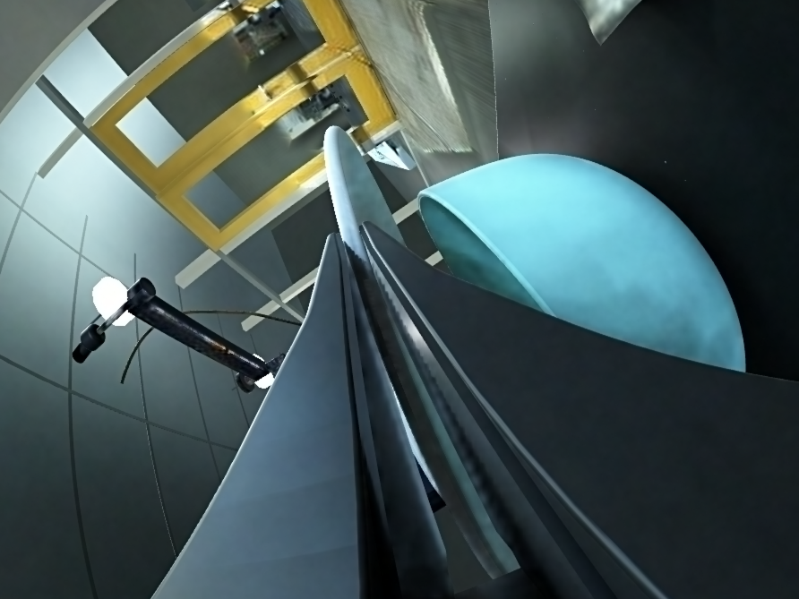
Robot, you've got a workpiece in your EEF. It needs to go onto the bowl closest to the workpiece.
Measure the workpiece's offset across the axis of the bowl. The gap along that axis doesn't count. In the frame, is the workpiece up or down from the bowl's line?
It's up from the line in the frame.
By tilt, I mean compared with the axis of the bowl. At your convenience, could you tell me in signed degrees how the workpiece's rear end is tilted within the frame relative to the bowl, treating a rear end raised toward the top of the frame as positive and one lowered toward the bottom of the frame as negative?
+13.1°
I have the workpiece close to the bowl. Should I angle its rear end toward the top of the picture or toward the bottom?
Bottom
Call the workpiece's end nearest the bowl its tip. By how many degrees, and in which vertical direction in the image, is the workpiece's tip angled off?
13.1° down
